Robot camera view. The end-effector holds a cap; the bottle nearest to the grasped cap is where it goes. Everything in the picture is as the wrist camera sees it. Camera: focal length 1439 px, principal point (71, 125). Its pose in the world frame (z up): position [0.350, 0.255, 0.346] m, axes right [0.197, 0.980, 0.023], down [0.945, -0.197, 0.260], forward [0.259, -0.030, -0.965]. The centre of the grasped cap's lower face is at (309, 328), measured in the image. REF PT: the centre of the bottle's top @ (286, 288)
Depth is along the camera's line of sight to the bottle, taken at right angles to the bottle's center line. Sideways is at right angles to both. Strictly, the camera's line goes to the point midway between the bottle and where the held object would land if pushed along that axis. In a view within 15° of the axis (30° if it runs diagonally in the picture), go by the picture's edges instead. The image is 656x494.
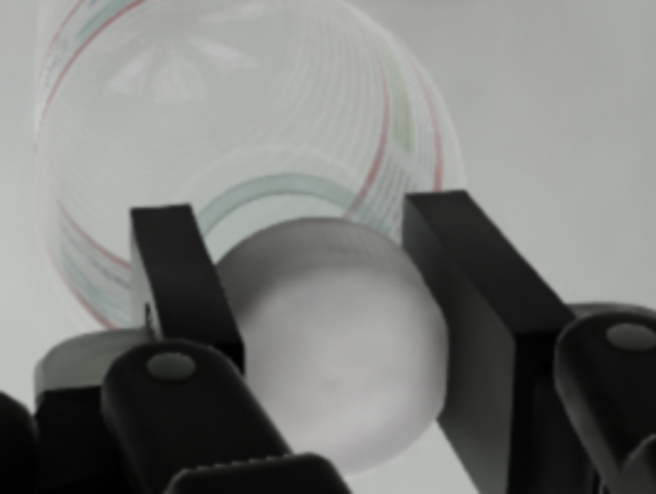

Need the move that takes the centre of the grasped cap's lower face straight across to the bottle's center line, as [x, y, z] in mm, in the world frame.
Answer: [0.1, -0.5, 0.0]

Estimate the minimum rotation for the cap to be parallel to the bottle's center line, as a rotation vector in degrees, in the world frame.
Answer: [1, -5, 0]

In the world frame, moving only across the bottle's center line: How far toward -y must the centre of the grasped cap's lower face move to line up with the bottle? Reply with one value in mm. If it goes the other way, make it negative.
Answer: 0.5

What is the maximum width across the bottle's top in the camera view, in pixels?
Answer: 235 px

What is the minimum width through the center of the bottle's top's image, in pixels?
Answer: 212 px

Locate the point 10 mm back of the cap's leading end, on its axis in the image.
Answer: (329, 373)

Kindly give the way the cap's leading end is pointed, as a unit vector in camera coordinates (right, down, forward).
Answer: [-0.06, -0.34, 0.94]

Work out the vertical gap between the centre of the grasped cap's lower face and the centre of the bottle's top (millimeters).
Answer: 12.9 mm

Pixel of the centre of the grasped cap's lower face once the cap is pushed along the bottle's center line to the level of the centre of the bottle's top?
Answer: (290, 286)

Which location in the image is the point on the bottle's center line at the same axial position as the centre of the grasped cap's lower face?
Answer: (305, 330)
